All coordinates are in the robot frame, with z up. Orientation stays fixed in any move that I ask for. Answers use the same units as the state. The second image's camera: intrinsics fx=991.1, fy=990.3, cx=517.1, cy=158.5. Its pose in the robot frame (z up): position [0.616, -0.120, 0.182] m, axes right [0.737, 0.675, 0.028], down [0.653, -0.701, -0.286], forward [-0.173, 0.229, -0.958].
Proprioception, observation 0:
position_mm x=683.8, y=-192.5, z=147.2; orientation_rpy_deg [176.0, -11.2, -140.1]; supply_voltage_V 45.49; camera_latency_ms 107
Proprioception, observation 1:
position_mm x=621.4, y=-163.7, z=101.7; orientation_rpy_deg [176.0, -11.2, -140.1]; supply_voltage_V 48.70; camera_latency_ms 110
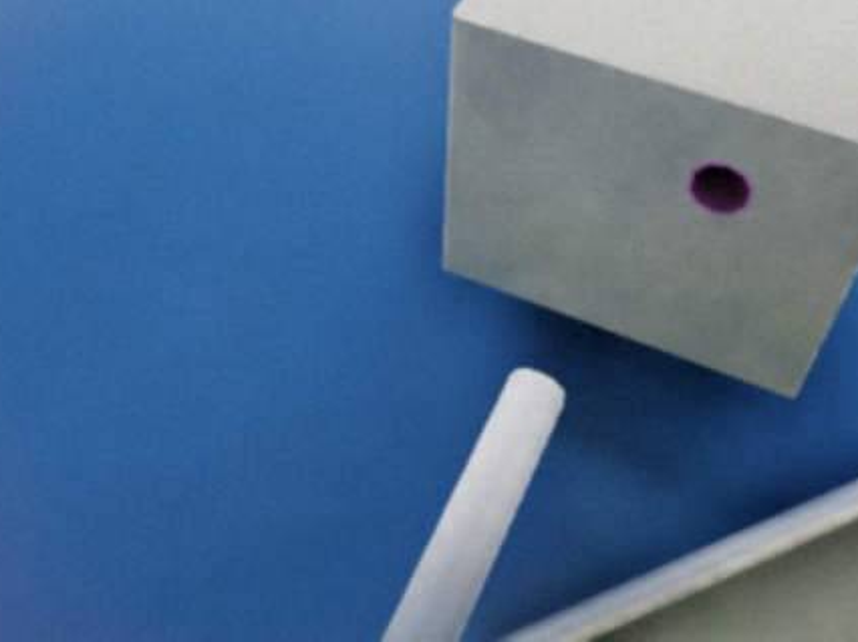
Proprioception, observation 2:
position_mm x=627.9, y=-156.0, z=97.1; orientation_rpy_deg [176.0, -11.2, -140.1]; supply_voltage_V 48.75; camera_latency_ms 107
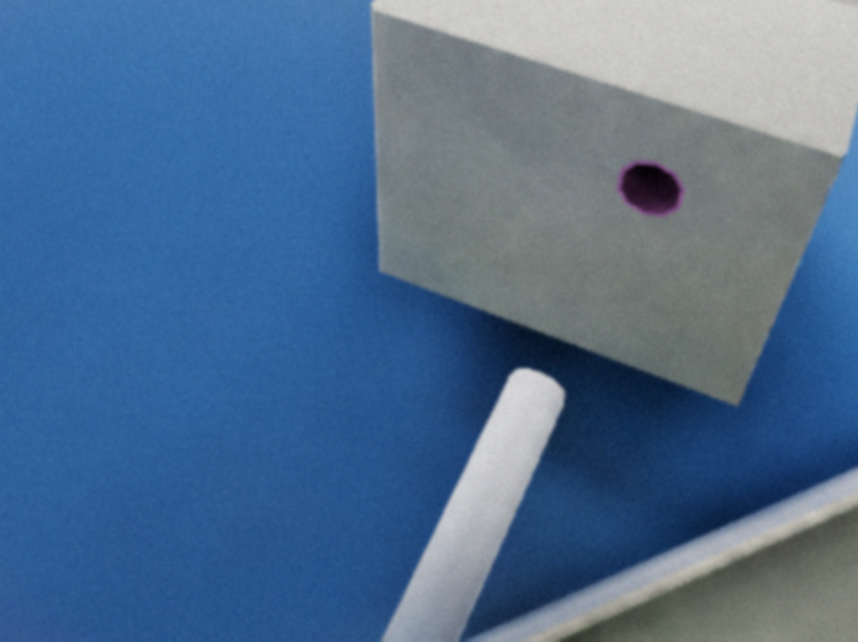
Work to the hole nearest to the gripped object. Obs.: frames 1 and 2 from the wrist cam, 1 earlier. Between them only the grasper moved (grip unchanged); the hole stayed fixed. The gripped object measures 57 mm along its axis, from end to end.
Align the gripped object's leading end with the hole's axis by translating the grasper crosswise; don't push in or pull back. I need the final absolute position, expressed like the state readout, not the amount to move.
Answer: x=630.8, y=-157.1, z=93.5
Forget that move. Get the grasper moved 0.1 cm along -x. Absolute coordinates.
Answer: x=626.9, y=-156.0, z=97.1
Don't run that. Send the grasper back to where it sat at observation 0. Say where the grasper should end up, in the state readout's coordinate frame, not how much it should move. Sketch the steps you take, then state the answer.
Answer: Now at x=627.9, y=-156.0, z=97.1
Move by x=55.9, y=-36.5, z=50.1
x: 627.9 + 55.9 = 683.8
y: -156.0 - 36.5 = -192.5
z: 97.1 + 50.1 = 147.2
Answer: x=683.8, y=-192.5, z=147.2
